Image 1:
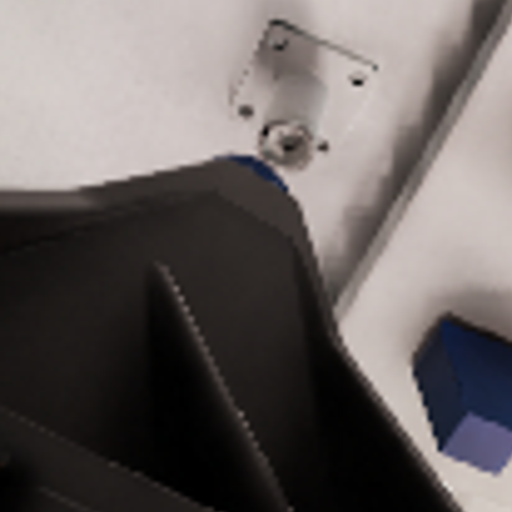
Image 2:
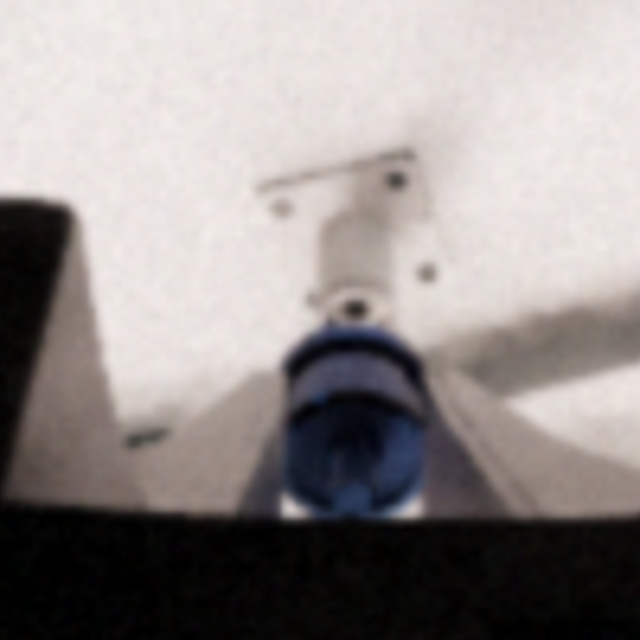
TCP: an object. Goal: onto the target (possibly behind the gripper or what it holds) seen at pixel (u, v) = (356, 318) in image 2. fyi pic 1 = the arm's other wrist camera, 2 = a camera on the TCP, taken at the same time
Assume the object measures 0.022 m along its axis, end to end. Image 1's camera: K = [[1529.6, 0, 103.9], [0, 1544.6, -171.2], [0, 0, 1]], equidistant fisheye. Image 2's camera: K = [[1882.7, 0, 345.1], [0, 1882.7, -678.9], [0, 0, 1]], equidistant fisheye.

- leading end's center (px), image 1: [241, 204]
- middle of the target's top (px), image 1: [286, 148]
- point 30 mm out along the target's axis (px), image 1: [250, 273]
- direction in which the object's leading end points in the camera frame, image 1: [0.40, -0.17, 0.90]
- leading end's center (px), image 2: [351, 391]
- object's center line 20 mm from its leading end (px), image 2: [354, 487]
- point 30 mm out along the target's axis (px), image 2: [361, 504]
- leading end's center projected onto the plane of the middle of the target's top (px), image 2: [349, 288]
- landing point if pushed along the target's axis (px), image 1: [262, 135]

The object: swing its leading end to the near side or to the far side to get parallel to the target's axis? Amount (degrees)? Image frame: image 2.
near side, 11.9 degrees

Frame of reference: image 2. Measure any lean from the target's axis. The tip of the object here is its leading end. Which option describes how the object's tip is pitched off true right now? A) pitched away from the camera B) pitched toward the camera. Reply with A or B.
A

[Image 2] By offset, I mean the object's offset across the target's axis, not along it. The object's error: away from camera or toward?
Toward the camera.
